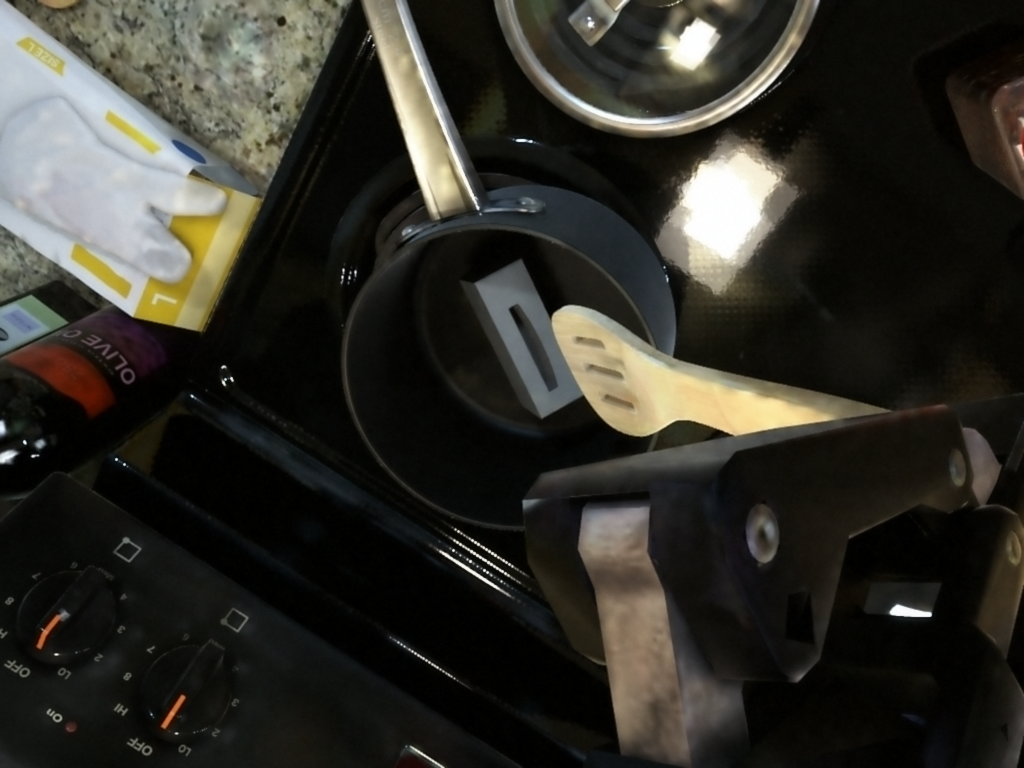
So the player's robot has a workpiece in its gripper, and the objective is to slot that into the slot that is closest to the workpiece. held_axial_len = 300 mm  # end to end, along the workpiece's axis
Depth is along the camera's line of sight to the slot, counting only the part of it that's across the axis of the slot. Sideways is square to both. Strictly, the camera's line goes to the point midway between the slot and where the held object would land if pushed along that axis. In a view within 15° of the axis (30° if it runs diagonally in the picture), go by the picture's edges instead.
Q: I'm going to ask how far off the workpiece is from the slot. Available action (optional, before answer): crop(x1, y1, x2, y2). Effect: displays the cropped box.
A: crop(420, 210, 810, 600)
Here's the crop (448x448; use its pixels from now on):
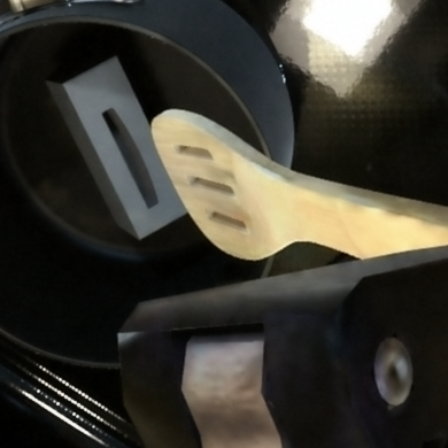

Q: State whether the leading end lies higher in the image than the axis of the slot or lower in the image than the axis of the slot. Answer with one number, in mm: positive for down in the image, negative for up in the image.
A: -1

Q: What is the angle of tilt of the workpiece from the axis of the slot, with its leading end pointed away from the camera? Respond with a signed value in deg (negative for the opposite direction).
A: +1

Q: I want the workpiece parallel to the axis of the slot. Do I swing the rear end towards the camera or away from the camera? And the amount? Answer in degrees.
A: Away, 1 deg

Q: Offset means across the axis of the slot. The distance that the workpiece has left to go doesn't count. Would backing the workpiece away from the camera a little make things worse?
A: No

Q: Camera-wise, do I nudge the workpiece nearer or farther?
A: farther

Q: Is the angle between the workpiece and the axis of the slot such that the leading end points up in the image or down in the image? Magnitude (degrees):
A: Down, 1 deg
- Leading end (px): [173, 171]
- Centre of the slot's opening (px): [132, 157]
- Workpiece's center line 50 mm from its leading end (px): [217, 185]
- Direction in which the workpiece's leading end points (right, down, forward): [-0.25, -0.13, 0.96]
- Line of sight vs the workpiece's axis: 19 deg
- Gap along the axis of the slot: 102 mm
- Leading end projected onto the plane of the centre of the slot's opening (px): [107, 144]
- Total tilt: 1 deg
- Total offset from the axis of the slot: 15 mm
